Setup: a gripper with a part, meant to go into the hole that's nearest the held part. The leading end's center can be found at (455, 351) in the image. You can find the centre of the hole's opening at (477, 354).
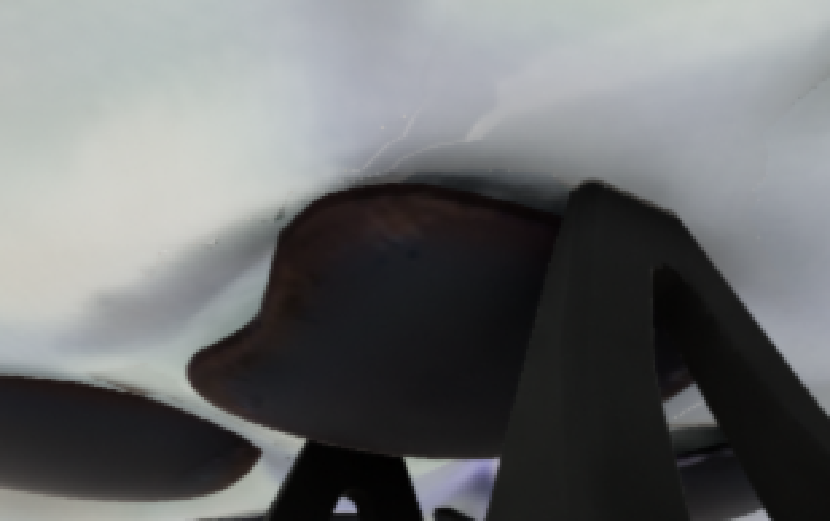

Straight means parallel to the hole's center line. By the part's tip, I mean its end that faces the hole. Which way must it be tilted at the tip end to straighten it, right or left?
right

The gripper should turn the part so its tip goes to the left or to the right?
So the tip goes to the right.

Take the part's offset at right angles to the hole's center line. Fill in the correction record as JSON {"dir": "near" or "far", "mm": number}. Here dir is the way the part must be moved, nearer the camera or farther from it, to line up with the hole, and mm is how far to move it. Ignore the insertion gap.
{"dir": "far", "mm": 9}

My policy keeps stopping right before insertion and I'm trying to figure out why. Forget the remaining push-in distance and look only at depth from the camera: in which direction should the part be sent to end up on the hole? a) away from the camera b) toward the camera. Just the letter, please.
a

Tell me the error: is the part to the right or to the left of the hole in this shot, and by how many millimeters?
To the left, 4 millimeters

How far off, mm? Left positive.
4 mm

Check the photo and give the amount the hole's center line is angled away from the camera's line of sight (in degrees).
64°

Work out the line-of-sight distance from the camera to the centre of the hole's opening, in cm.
13.6 cm

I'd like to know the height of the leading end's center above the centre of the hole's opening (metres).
0.004 m

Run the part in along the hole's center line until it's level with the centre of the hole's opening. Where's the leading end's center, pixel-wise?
(455, 329)
